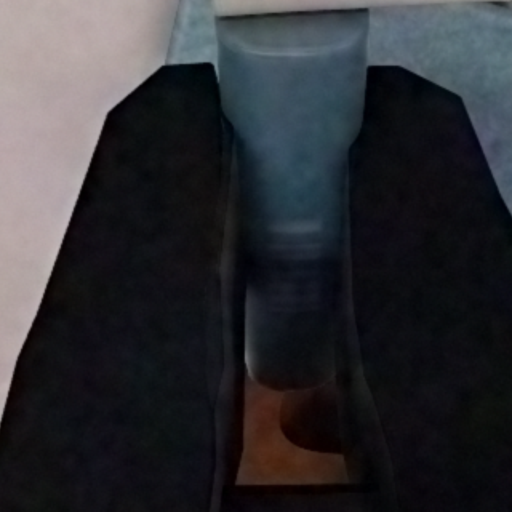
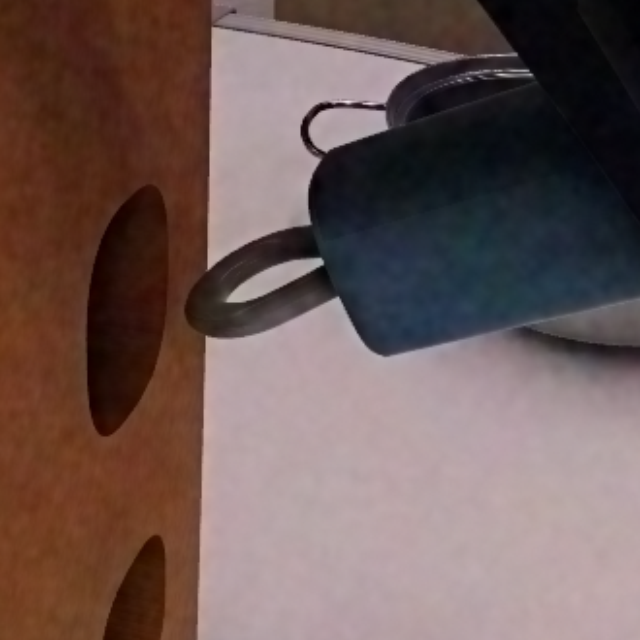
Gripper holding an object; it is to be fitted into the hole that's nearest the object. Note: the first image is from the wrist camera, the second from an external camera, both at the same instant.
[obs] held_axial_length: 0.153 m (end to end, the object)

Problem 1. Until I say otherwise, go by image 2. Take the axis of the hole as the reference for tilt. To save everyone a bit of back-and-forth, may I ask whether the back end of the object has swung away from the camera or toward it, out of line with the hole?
Toward

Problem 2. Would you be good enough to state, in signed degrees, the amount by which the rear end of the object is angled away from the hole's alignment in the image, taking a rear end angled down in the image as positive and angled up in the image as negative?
-22°

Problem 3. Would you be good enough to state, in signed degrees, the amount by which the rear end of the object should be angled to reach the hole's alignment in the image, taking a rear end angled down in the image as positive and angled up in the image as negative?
+22°

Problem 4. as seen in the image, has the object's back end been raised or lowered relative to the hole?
it's been raised.

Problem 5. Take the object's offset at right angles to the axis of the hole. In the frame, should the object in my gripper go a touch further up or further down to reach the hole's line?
down

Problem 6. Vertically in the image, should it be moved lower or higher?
Lower

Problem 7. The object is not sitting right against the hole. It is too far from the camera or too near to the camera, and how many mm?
Too far from the camera, by 6.4 mm.
